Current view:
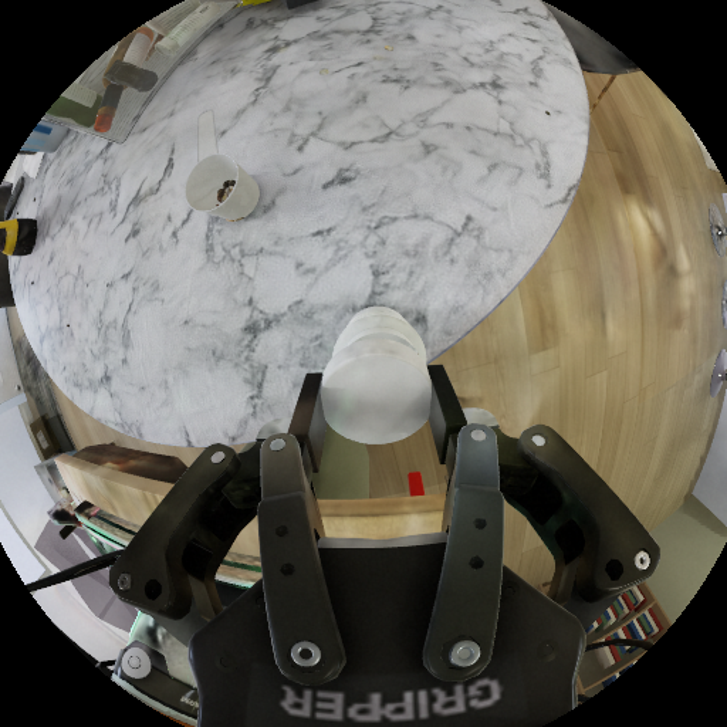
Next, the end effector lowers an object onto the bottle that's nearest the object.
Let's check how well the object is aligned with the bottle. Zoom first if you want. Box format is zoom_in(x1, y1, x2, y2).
zoom_in(300, 310, 460, 470)
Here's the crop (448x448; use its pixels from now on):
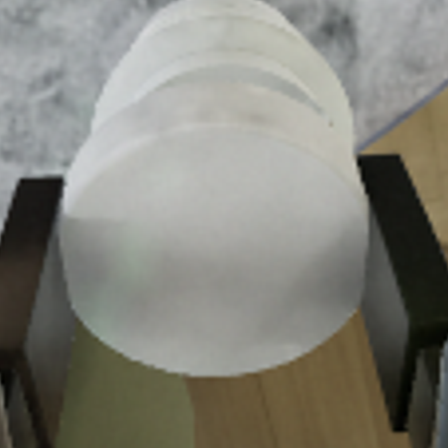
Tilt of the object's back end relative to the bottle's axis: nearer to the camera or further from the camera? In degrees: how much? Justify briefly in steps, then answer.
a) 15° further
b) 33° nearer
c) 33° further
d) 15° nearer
If it were straight, the object would be seen about 21° from end-on
It's seen about 36° from end-on
Its back end leans 36 - 21 = 15° further from the camera, so its leading end points nearer to the camera
Answer: a
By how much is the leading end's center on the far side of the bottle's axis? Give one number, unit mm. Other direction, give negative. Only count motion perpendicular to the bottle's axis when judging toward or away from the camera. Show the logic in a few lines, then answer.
Leading end at (214,216), bottle at (226,184)
Gap along the axis ≈ 10.6 mm
Pushed straight on, it lands at (213,194)
Its miss has a component of 9.1 px further from the camera
Scale that way ≈ 5.64 px/mm
Offset = 9.1 / 5.64 = 1.6 mm
Answer: 1.6
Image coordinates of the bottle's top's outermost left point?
(105,190)
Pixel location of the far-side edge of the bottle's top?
(232,294)
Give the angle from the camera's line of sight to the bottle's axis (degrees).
18°
